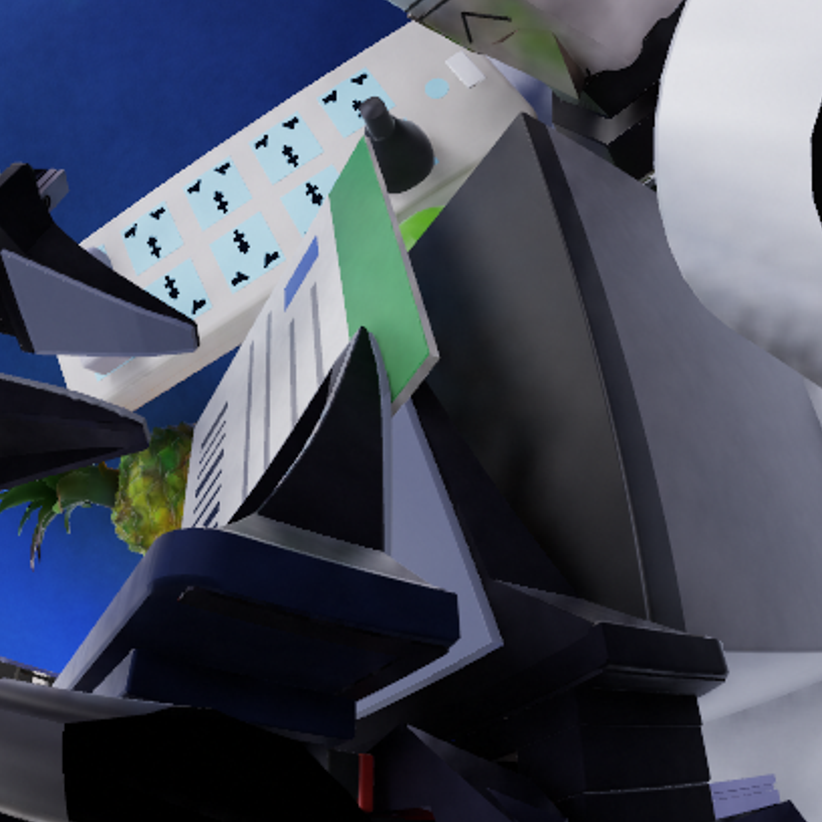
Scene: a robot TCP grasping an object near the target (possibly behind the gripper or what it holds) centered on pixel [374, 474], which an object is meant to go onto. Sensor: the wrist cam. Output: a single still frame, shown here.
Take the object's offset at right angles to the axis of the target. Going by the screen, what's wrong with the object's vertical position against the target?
It's high
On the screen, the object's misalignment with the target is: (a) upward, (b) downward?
(a) upward
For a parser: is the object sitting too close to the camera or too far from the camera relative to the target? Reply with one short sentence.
It is too far from the camera.
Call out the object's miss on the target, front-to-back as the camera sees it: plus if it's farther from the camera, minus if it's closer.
+9.3 mm
